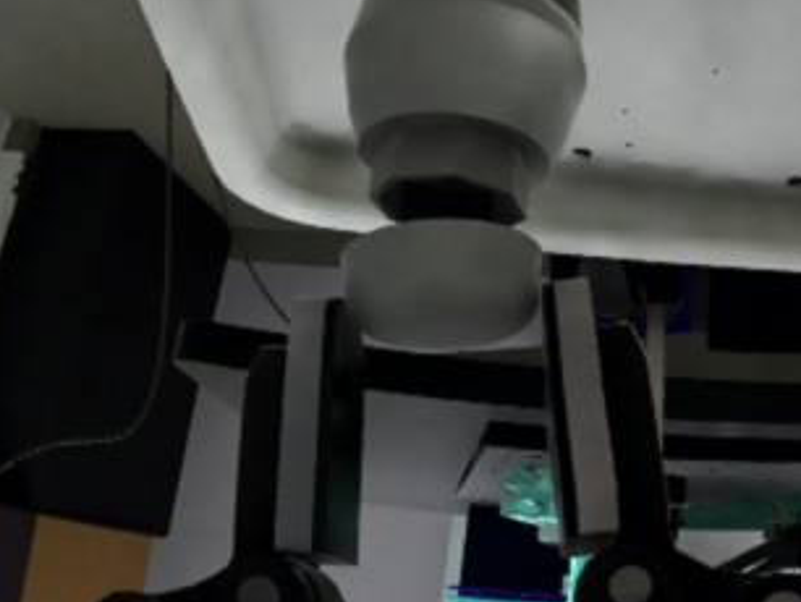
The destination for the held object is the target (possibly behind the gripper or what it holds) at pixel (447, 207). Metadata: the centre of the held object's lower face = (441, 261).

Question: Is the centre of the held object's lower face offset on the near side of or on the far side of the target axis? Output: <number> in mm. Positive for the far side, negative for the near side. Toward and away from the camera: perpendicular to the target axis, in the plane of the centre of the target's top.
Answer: +2
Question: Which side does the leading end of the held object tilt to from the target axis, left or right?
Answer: Left
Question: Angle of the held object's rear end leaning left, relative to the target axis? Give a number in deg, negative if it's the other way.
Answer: -8
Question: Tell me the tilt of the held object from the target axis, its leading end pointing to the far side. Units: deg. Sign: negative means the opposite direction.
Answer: +3
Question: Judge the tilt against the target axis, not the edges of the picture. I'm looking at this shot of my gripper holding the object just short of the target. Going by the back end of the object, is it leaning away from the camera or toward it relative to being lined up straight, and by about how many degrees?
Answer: Toward the camera, 3°
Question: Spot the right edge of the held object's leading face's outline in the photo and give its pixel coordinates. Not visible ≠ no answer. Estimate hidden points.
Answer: (541, 260)
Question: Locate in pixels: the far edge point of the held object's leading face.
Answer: (437, 296)
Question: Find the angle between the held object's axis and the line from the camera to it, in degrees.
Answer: 68
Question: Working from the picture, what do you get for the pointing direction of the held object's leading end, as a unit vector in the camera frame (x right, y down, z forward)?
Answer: [-0.02, -0.82, 0.57]
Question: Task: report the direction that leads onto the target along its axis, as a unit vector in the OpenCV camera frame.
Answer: [0.12, -0.85, 0.52]
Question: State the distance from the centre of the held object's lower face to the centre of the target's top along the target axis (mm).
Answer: 8
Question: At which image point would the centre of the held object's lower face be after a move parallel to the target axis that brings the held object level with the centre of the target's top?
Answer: (448, 211)
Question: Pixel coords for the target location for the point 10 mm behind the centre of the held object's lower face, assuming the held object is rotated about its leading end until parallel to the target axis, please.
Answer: (433, 326)
